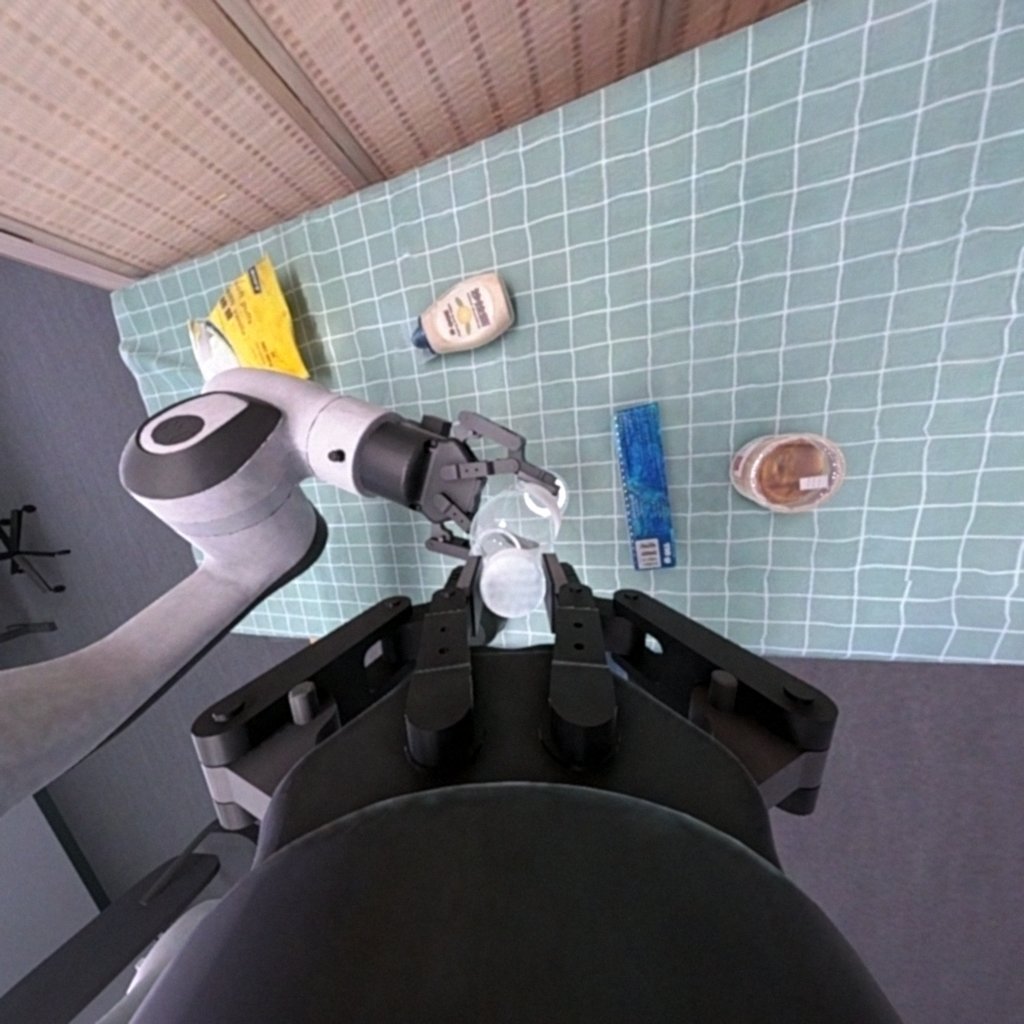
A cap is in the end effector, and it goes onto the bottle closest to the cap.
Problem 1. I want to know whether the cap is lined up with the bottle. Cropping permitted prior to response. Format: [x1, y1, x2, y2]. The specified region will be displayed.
[440, 440, 630, 630]
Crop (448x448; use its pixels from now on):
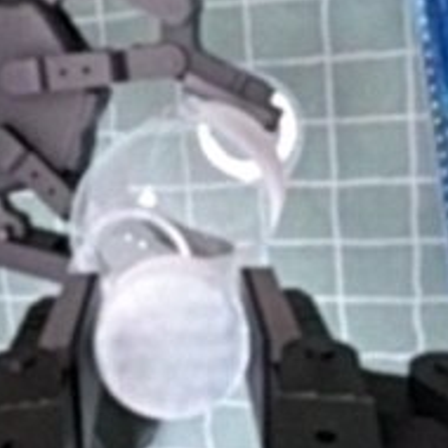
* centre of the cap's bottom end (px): [171, 323]
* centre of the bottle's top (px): [118, 285]
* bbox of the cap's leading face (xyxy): [99, 253, 243, 391]
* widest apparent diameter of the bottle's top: 109 px
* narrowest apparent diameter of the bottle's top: 95 px
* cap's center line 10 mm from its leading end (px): [171, 341]
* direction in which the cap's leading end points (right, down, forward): [-0.01, -0.15, 0.99]
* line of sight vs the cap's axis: 20°
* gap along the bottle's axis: 19.4 mm
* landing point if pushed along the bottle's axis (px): [191, 288]
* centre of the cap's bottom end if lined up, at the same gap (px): [89, 319]
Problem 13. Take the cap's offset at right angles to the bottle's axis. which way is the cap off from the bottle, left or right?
right
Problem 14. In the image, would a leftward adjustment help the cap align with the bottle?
Yes
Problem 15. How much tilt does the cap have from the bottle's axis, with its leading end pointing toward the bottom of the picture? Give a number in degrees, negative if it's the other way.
5
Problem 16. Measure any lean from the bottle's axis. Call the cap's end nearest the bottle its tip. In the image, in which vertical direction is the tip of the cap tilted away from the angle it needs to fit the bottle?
Down
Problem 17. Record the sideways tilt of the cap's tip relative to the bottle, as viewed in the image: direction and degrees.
Left, 15°
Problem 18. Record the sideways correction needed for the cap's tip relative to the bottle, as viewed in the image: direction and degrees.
Right, 15°
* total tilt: 16°
